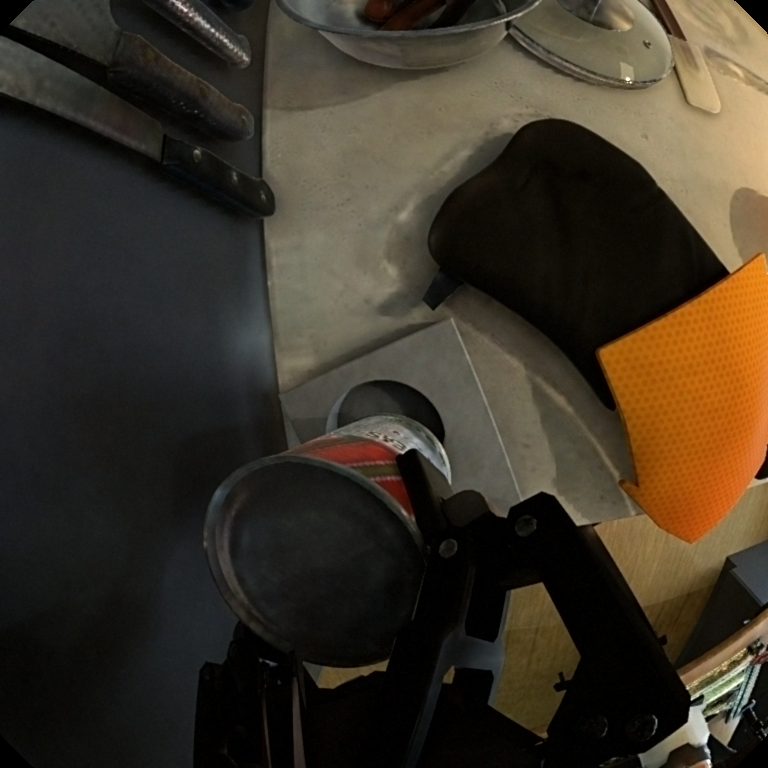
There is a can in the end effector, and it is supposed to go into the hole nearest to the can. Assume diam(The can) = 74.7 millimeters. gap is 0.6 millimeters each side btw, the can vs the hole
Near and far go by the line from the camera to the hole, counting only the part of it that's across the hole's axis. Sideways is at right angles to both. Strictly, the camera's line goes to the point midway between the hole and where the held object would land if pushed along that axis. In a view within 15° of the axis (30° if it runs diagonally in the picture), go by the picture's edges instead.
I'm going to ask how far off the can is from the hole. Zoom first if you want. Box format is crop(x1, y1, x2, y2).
crop(110, 290, 570, 750)
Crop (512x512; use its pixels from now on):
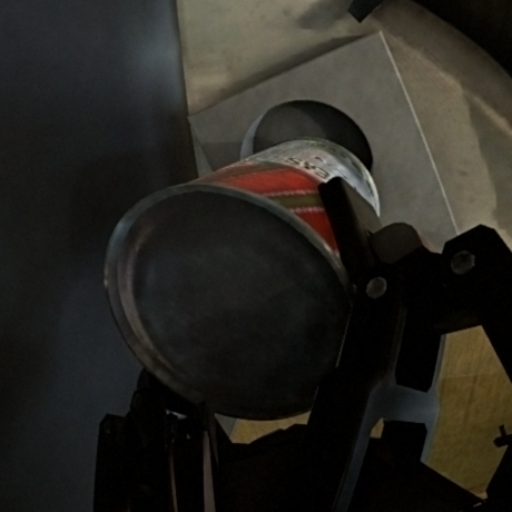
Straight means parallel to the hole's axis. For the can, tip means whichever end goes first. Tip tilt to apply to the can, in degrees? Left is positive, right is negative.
+6°
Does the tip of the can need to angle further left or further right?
Further left
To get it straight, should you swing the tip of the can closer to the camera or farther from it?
closer
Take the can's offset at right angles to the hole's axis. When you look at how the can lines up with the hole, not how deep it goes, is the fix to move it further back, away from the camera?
No
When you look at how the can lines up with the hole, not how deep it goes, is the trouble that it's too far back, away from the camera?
Yes
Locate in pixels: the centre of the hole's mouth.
(305, 167)
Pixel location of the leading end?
(307, 208)
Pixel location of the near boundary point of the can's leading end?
(335, 143)
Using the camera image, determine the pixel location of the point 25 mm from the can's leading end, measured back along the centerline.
(295, 222)
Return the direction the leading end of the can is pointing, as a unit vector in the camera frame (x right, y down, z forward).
[0.21, -0.02, 0.98]
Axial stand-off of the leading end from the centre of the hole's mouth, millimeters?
21.2 mm
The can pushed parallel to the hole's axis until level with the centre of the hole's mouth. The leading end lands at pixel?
(312, 192)
